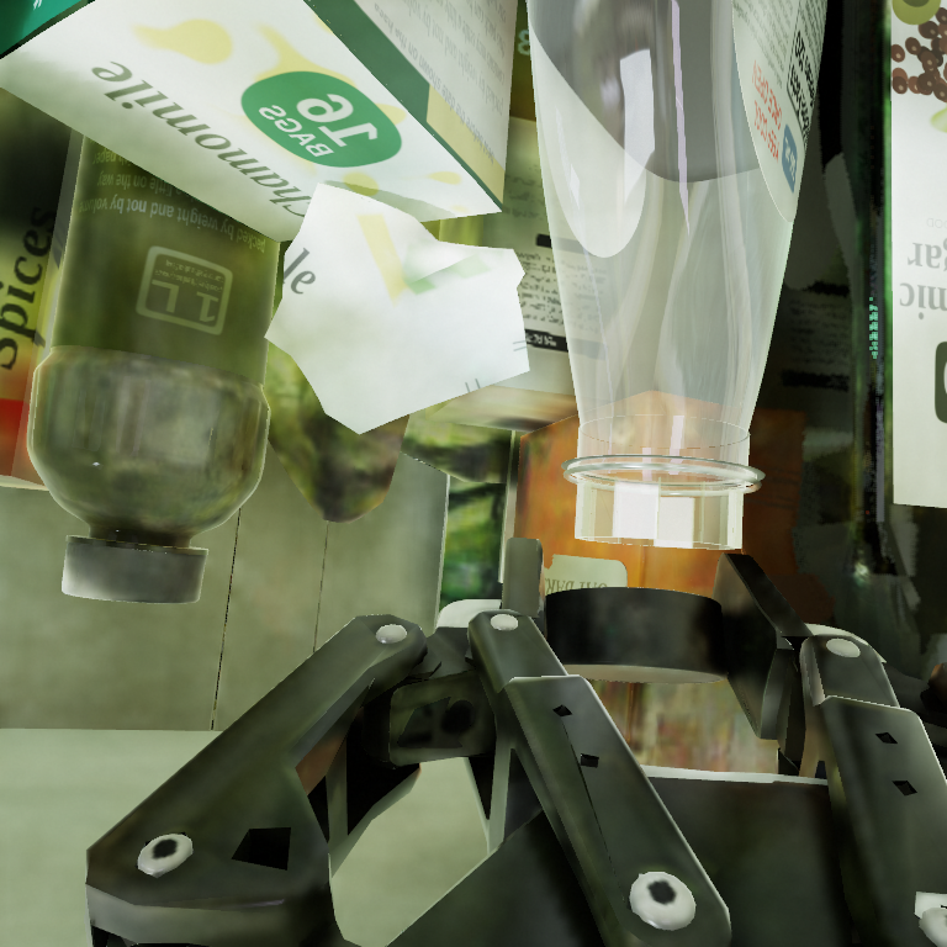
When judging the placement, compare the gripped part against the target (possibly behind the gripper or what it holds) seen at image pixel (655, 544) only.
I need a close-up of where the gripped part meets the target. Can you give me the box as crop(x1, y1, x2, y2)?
crop(500, 360, 910, 770)
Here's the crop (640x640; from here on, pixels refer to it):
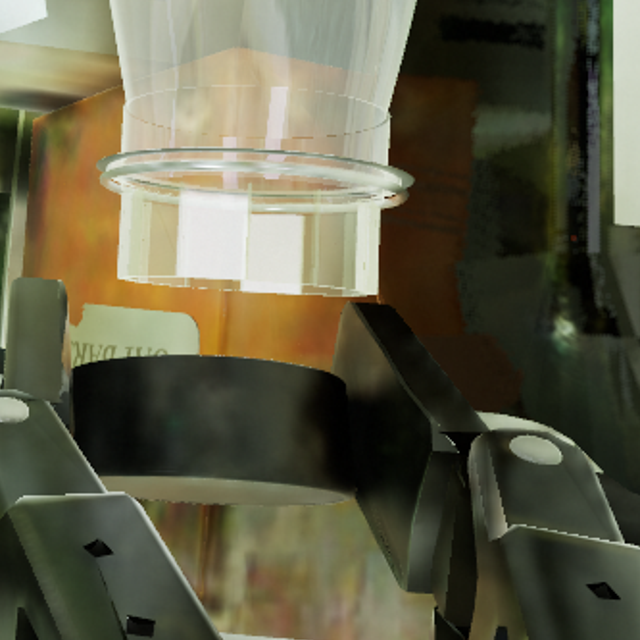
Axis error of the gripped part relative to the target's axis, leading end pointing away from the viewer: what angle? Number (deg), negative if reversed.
11
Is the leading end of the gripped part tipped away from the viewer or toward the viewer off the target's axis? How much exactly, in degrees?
11° away
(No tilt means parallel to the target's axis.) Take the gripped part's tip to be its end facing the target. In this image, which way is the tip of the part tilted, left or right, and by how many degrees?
Left, 4 degrees
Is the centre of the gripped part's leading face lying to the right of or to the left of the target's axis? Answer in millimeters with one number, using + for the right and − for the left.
-4.8
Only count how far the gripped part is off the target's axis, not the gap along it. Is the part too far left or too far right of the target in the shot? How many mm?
Left, 4.8 mm
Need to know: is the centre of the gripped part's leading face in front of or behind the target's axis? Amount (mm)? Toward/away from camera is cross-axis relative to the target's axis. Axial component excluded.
Can't tell exactly from this view: somewhere between 0.0 mm and 20.0 mm behind. A closer look or another angle would help.
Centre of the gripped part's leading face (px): (201, 379)
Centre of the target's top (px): (243, 287)
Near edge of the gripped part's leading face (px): (198, 353)
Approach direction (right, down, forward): [0.09, -0.99, 0.13]
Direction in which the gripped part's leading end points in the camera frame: [0.05, -0.94, 0.33]
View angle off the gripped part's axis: 80°
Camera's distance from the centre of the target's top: 15.7 cm
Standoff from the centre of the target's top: 12.8 mm
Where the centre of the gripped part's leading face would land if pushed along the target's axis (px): (207, 288)
